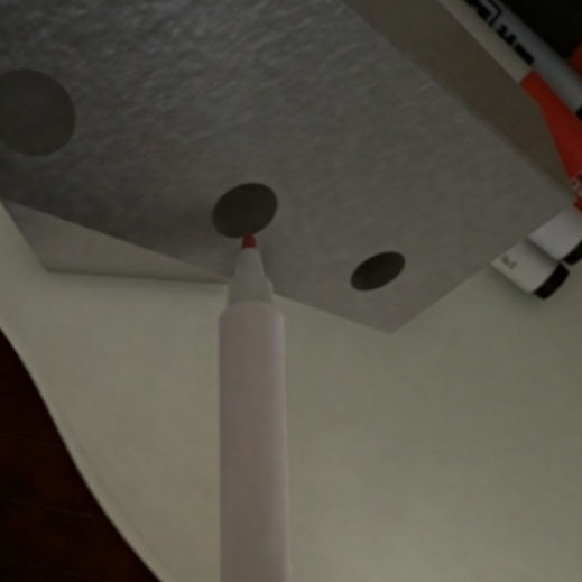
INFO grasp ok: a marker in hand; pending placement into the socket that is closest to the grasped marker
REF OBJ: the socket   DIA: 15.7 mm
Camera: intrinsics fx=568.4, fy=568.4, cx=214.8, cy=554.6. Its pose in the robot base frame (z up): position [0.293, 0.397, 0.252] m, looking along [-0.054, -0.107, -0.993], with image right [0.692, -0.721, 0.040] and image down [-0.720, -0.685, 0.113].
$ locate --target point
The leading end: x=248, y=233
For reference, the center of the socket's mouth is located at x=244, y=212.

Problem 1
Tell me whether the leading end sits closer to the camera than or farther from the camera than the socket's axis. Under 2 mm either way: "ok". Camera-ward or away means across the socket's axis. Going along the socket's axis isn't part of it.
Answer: Farther
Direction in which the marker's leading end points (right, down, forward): [0.00, -0.98, 0.22]
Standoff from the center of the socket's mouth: 3.1 mm
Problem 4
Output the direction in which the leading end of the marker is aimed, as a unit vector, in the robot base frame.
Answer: [0.69, 0.65, -0.33]
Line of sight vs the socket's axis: 48°
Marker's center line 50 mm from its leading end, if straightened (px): x=296, y=424
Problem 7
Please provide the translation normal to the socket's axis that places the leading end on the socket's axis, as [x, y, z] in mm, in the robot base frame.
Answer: [0.3, 1.1, 3.2]
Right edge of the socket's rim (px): x=277, y=199
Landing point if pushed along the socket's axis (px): x=245, y=223
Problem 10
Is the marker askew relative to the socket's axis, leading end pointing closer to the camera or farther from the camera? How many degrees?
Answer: Farther, 3°
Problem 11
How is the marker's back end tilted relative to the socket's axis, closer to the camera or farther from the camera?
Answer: Closer
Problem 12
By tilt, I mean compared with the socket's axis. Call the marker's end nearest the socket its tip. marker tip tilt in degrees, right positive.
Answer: 11
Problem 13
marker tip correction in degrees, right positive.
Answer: -11
